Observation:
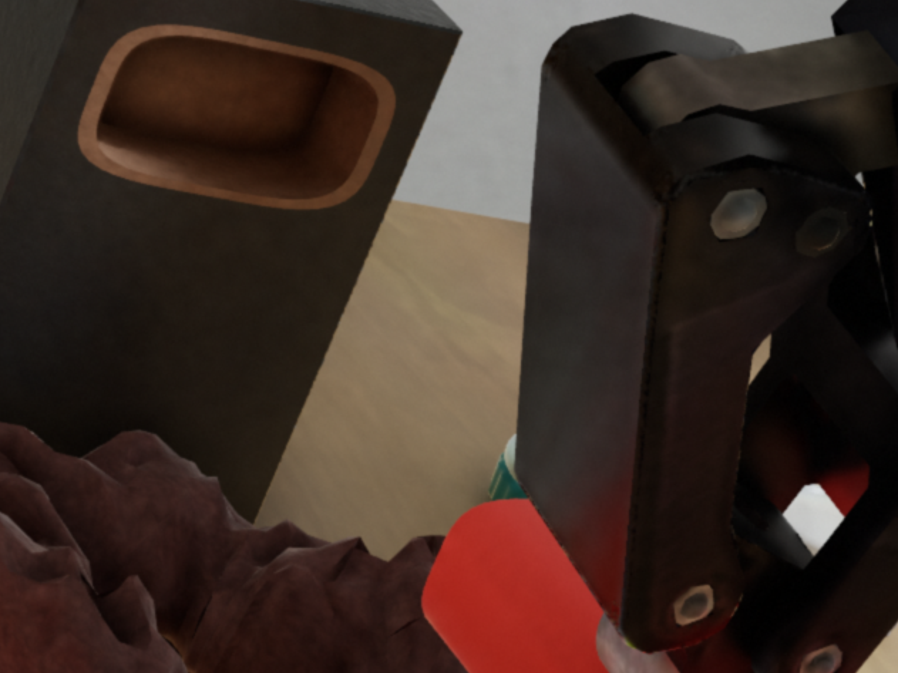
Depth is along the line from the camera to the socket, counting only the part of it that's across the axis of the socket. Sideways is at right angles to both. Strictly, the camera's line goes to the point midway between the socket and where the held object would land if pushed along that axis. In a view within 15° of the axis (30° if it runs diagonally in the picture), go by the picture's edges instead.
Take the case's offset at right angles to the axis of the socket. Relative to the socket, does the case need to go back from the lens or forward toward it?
Forward toward the lens, 7.5 mm.

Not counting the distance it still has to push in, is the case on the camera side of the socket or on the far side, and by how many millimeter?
On the far side, 7.5 mm.
